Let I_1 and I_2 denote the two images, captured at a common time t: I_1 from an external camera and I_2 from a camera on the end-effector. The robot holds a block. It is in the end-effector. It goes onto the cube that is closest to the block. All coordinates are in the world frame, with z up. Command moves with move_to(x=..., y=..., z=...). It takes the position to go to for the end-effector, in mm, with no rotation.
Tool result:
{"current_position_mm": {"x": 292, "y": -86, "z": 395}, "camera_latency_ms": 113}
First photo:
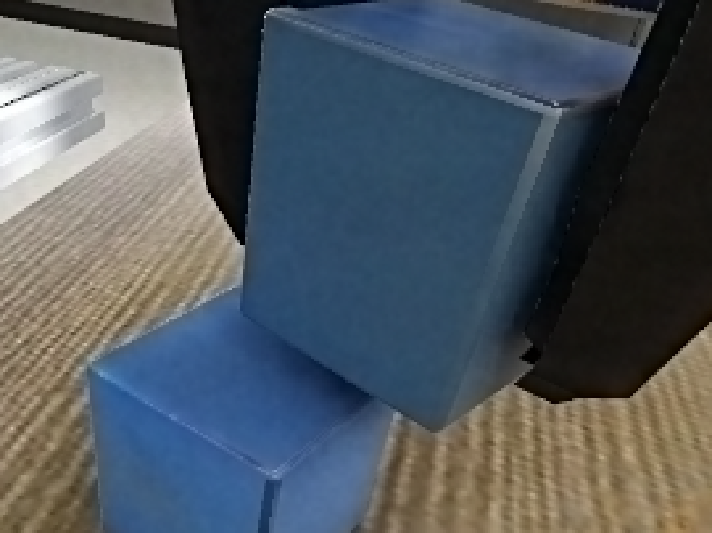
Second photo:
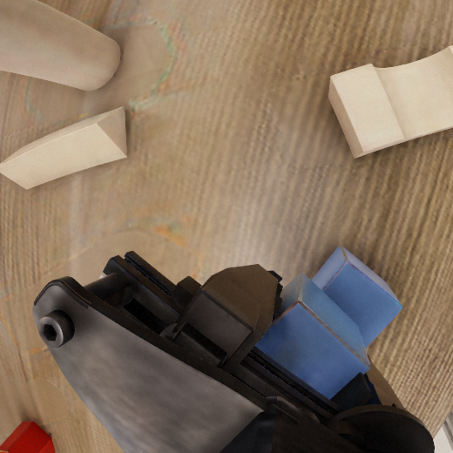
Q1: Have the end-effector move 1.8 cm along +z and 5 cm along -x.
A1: move_to(x=242, y=-86, z=413)

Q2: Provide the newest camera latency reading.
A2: 113 ms
